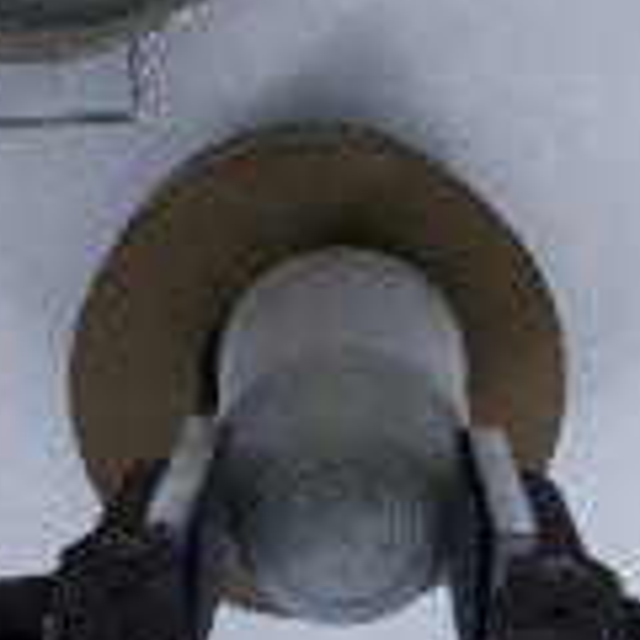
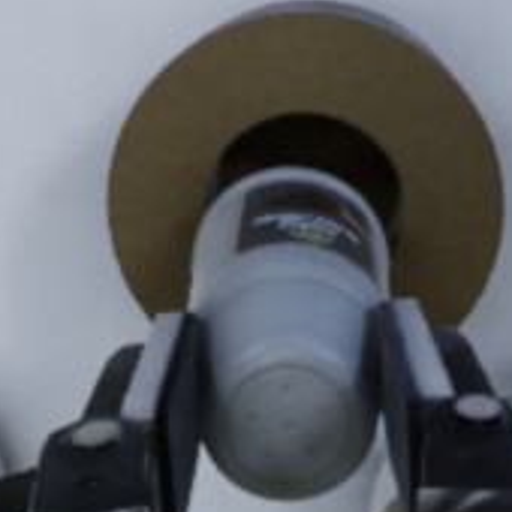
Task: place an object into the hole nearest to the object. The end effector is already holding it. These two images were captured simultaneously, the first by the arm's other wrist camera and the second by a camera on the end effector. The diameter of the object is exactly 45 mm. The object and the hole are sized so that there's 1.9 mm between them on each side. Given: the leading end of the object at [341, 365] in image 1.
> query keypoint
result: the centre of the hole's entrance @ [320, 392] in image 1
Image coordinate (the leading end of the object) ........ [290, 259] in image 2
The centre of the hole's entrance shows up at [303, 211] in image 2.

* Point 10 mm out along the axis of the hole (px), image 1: [323, 409]
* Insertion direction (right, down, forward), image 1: [-0.06, -0.20, 0.98]
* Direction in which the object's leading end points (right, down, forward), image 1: [0.00, -0.22, 0.98]
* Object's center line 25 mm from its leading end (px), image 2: [289, 301]
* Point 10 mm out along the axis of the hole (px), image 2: [301, 224]
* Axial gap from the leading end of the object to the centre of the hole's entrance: 9.5 mm
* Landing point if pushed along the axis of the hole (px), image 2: [292, 244]
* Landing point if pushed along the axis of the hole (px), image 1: [338, 350]

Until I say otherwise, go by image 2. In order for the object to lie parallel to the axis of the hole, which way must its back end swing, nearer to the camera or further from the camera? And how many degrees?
1.6 degrees further

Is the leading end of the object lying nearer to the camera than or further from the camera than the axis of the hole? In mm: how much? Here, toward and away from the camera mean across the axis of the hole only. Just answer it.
8.9 mm further

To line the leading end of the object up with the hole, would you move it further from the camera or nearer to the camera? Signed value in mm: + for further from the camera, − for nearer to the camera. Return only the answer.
-8.9

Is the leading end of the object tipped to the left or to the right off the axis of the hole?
Left

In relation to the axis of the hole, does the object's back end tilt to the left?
No

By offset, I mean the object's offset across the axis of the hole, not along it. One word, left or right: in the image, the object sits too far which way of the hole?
left

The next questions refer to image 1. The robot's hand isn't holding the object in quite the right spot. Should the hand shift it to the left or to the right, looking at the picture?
It should shift it to the left.

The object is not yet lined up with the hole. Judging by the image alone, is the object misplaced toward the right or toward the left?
Toward the right
